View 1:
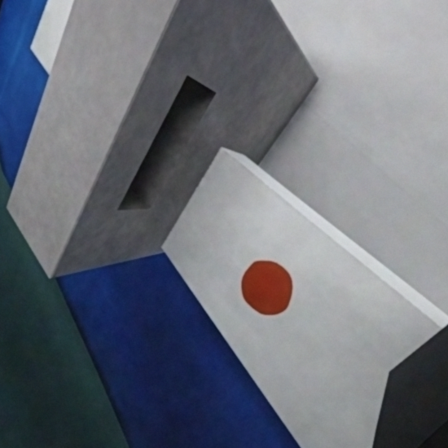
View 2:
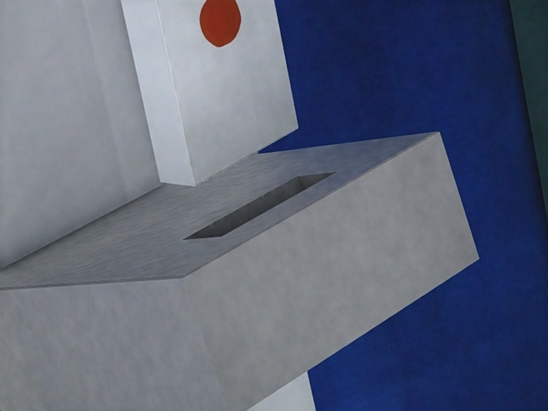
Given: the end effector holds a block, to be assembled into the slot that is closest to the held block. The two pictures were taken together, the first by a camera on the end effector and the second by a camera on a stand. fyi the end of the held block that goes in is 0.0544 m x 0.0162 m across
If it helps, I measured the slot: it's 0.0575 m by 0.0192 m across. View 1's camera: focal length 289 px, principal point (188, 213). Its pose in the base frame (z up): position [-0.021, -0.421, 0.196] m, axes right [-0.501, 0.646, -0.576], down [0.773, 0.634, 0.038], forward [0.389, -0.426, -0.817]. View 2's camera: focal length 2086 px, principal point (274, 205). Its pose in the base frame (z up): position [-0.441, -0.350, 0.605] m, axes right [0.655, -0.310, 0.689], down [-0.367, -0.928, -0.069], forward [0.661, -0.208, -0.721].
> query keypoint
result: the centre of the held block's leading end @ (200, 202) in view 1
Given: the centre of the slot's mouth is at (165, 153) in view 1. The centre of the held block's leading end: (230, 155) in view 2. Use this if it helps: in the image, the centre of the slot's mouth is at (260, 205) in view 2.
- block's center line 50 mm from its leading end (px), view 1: (279, 287)
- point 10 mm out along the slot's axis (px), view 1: (181, 167)
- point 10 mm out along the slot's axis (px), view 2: (251, 177)
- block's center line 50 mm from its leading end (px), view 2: (201, 14)
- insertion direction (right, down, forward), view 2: [0.31, 0.93, 0.21]
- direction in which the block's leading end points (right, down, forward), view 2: [0.18, 0.92, 0.34]
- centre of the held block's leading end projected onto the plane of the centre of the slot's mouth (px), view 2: (244, 194)
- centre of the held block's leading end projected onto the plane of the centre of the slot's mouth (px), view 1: (180, 184)
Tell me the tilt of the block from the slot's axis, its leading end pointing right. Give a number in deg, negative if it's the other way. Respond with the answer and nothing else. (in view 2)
-6.6
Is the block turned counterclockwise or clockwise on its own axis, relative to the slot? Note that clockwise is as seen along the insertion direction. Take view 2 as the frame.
counterclockwise
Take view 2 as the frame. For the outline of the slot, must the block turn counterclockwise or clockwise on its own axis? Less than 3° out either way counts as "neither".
neither
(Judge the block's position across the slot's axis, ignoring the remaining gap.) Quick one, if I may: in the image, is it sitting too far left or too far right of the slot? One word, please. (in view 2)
left
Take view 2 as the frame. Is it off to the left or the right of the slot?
left
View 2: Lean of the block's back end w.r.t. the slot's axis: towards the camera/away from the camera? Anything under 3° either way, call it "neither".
towards
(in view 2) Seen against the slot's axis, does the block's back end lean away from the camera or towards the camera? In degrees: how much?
towards, 8.4°
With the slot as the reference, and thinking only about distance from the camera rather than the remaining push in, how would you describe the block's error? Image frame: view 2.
Further from the camera than the target
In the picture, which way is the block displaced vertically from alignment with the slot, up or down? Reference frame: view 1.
Down
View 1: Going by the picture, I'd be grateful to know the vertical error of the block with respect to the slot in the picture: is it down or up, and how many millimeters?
Down, 5.3 mm
